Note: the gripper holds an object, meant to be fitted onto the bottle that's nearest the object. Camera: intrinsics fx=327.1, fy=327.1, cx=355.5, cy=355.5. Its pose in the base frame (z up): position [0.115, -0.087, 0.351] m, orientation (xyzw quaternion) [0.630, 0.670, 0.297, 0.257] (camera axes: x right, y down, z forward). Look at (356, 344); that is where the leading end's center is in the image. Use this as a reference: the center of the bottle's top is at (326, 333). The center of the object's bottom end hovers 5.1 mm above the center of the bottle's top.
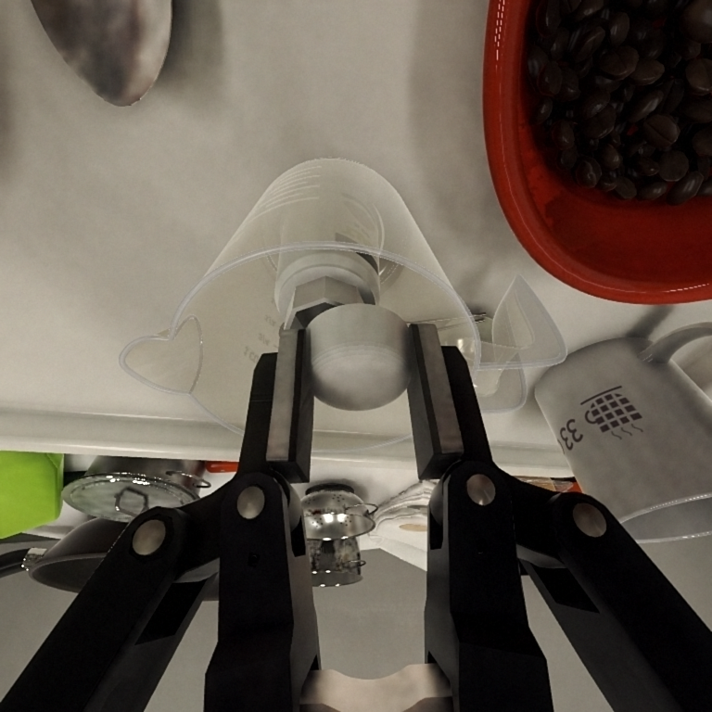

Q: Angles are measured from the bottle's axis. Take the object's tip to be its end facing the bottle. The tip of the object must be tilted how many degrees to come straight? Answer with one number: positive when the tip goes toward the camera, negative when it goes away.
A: -4°
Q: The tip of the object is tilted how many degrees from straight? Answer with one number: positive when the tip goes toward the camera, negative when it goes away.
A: +4°
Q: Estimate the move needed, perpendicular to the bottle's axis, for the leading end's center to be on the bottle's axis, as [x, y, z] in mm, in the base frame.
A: [0.4, -9.3, 0.0]
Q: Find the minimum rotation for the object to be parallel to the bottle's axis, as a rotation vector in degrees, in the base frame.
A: [1, -4, 0]
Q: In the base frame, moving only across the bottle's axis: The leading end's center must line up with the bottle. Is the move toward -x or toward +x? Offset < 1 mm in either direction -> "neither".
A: neither
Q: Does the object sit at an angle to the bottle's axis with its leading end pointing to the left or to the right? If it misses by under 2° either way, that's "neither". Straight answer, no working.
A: neither
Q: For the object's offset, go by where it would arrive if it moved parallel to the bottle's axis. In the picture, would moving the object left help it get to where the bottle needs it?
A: Yes
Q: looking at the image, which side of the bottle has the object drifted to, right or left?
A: right
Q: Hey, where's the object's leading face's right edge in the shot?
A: (410, 344)
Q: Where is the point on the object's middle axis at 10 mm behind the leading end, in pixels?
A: (358, 371)
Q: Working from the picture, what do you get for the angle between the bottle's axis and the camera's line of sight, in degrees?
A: 42°
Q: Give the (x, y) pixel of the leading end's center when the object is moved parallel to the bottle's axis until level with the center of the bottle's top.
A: (356, 333)
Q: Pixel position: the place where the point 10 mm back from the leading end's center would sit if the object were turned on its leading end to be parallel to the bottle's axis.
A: (357, 369)
